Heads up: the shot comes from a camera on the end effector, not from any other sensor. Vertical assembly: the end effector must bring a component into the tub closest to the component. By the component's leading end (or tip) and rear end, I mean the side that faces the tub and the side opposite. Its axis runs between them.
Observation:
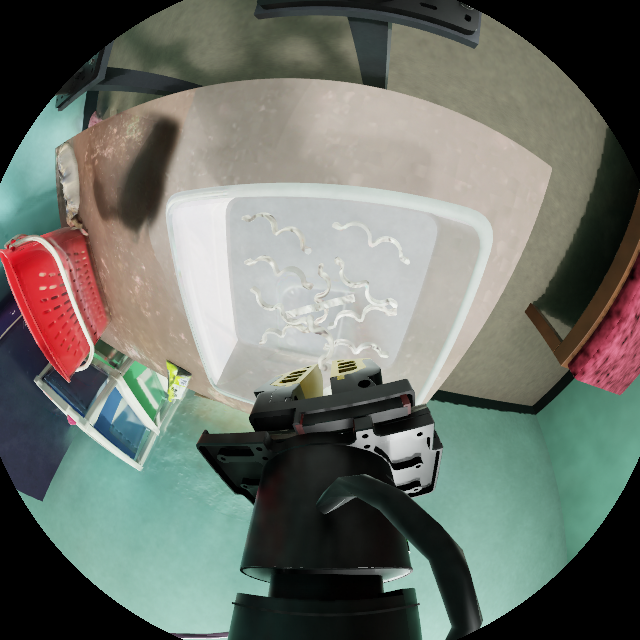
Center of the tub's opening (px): [298, 341]
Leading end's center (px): [326, 359]
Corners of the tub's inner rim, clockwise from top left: [164, 204], [485, 226], [399, 432], [215, 391]
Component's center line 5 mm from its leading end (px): [326, 363]
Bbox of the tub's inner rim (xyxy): [164, 204, 485, 432]
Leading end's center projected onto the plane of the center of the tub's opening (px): [328, 351]
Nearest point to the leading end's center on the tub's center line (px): [295, 349]

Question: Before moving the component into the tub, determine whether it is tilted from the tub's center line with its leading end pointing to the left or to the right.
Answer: Left

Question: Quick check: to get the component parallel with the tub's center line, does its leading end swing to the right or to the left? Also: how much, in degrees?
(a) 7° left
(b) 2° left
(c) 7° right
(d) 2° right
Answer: c

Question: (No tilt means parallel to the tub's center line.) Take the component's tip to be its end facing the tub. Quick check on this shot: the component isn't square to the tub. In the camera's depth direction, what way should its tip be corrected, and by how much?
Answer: Toward the camera, 14°

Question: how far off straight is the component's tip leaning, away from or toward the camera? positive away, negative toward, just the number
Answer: +14°
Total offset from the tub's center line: 25 mm
